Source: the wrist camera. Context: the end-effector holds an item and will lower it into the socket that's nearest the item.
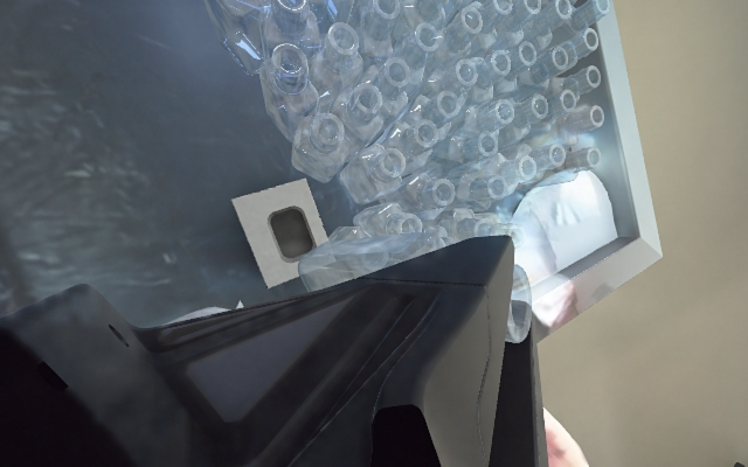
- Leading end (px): (327,281)
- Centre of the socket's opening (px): (292,234)
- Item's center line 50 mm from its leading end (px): (413,290)
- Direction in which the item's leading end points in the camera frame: [-0.68, 0.07, 0.73]
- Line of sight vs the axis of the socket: 1 degree
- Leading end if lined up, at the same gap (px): (294,237)
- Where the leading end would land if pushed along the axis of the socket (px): (315,264)

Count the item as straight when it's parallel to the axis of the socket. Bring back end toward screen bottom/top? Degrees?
Toward screen bottom, 5°

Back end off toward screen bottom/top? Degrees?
Toward screen top, 5°

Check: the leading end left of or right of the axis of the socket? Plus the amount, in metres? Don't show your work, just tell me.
Right, 0.0148 m

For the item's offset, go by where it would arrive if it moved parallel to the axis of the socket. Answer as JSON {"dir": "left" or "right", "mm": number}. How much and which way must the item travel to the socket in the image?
{"dir": "left", "mm": 14.8}

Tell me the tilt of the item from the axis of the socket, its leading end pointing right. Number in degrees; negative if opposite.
-24

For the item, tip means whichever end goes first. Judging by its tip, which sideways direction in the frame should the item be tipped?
Right

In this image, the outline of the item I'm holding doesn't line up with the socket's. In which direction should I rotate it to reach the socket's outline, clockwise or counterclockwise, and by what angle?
Clockwise, 7°.

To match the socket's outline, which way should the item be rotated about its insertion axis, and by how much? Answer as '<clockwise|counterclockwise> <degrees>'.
clockwise 7

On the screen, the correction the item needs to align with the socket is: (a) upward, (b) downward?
(a) upward

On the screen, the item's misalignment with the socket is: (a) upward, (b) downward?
(b) downward
